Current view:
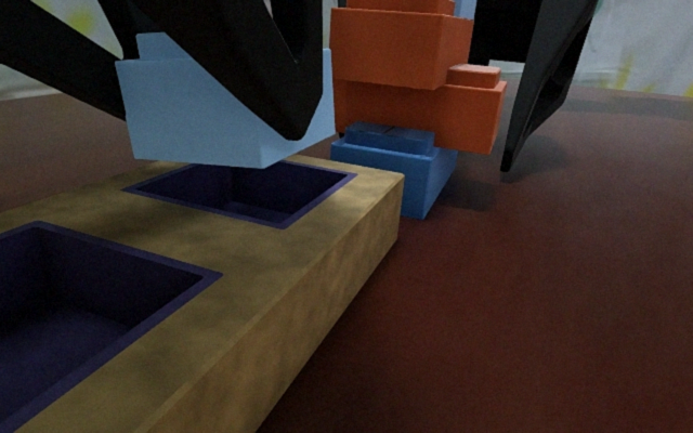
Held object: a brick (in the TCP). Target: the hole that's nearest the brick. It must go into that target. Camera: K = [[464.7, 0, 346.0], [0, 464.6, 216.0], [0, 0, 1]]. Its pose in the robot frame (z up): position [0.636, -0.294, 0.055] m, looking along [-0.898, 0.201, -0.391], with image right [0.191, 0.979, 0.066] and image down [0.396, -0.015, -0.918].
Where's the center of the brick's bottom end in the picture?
x=241, y=145
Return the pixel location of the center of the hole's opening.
x=250, y=181
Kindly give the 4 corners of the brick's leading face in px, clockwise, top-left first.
x=133, y=158, x=226, y=129, x=336, y=133, x=263, y=169
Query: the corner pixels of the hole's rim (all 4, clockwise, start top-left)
x=133, y=189, x=230, y=152, x=348, y=174, x=279, y=223
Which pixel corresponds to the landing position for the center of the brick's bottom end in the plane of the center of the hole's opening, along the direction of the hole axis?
x=242, y=182
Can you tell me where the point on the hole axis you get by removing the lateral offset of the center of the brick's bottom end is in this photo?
x=250, y=145
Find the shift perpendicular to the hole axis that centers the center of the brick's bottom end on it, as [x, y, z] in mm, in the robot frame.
[-0.5, 1.8, 0.0]
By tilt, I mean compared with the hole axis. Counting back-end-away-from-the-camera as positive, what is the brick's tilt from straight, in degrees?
3 degrees
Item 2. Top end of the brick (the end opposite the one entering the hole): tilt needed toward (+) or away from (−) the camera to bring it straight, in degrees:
3°
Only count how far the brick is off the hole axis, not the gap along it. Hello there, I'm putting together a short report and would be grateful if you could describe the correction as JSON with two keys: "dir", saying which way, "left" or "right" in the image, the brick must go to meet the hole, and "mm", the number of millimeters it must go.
{"dir": "right", "mm": 2}
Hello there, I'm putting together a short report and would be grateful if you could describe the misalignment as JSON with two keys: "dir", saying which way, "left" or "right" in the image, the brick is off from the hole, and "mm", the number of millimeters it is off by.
{"dir": "left", "mm": 2}
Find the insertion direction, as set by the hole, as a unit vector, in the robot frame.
[0.00, 0.00, -1.00]
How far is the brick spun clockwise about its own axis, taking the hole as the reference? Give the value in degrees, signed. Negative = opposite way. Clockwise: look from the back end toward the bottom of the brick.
1
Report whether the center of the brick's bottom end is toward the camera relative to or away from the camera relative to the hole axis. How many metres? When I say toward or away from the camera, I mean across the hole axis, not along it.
0.000 m
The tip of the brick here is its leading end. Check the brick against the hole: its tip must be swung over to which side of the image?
Left
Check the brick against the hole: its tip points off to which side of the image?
Right
